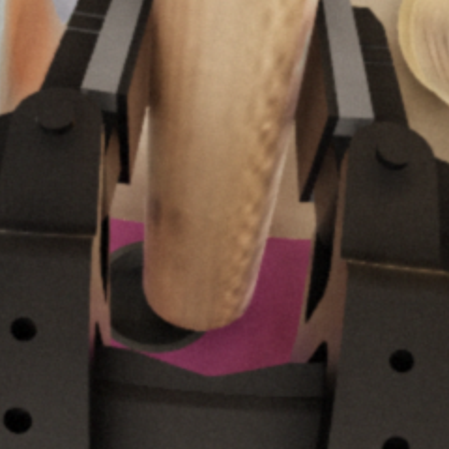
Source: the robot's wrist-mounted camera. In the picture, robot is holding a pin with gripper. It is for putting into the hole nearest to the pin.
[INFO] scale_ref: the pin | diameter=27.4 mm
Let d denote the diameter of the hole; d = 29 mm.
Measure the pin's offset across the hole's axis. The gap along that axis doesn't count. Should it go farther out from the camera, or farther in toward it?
Farther in toward the camera, 1.1 mm.

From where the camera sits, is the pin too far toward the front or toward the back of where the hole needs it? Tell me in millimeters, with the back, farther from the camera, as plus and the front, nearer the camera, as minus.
+1.1 mm

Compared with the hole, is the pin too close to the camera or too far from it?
Too far

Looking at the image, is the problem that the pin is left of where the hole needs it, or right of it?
It's right of it.

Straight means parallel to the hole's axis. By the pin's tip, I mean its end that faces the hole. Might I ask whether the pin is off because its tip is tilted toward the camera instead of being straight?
Yes

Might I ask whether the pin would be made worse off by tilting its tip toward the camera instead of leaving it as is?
Yes

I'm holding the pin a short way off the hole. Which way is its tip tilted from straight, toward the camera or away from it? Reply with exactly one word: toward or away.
toward
